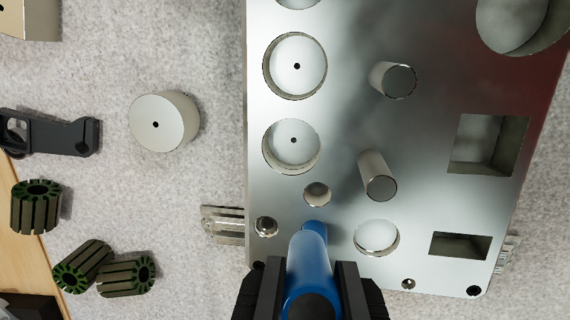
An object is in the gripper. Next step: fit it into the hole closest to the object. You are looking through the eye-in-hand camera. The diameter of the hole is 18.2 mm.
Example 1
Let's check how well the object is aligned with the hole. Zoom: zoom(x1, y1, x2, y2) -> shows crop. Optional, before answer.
zoom(200, 100, 420, 320)
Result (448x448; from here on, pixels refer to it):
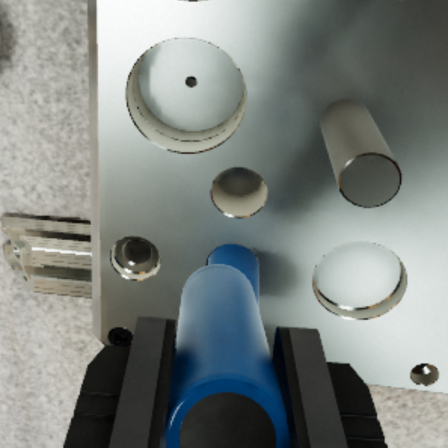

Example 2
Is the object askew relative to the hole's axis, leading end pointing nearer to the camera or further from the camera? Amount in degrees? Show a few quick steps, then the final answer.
If it were straight, the object would be seen about 36° from end-on
It's seen about 18° from end-on
Its tail end leans 36 - 18 = 18° nearer to the camera, so its leading end points further from the camera
Final answer: 18° further

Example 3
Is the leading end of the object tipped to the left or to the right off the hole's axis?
left

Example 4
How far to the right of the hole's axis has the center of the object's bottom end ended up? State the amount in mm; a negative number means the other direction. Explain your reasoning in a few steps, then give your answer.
Leading end at (218, 299), hole at (238, 192)
Gap along the axis ≈ 59.8 mm
Pushed straight in, it lands at (229, 191)
Its miss has a component of 9.8 px to the left
Scale that way ≈ 2.95 px/mm
Offset = 9.8 / 2.95 = 3.3 mm
Final answer: -3.3
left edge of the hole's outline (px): (211, 190)
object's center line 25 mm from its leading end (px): (220, 337)
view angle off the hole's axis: 26°
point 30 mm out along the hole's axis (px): (235, 238)
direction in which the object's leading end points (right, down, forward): [0.05, -0.02, 1.00]
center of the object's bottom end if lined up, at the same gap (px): (231, 300)
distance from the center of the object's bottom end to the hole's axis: 3.3 mm
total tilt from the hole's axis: 19°
